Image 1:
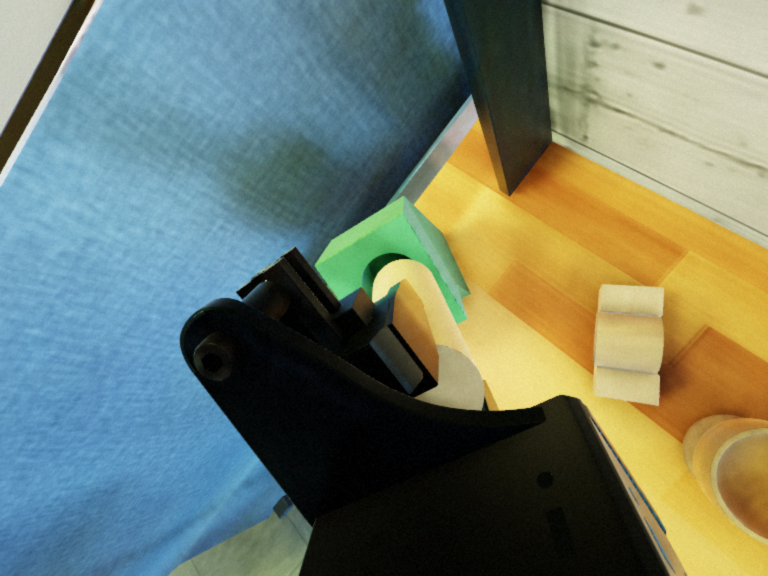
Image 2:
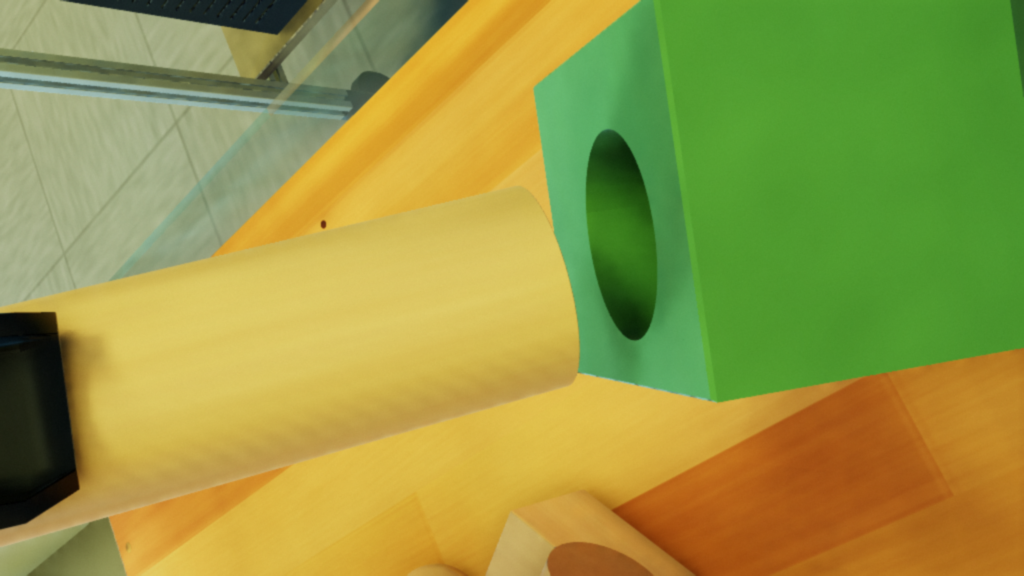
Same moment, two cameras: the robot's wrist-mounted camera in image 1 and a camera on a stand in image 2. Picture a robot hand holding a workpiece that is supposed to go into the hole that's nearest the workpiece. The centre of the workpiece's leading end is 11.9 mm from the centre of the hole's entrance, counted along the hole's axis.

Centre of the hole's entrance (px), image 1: (392,282)
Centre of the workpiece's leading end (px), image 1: (404,290)
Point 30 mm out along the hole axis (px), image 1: (390,308)
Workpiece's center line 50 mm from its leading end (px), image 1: (413,334)
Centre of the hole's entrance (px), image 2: (618,235)
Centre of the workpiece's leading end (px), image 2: (540,286)
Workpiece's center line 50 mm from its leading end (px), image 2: (186,378)
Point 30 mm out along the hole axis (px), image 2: (411,265)
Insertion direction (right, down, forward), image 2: [0.97, -0.14, 0.21]
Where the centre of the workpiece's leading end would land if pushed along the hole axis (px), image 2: (619,274)
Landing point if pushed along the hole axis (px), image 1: (404,281)

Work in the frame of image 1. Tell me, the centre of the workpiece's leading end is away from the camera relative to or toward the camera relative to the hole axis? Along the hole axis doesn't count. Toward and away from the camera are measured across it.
Toward

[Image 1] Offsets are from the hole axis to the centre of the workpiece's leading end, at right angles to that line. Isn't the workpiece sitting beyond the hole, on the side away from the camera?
No

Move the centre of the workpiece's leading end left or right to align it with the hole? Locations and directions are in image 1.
Left

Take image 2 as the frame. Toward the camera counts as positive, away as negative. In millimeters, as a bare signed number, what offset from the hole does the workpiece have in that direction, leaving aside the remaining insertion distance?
-2.3

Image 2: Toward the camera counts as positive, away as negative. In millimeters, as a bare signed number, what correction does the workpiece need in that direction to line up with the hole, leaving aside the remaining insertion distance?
2.3
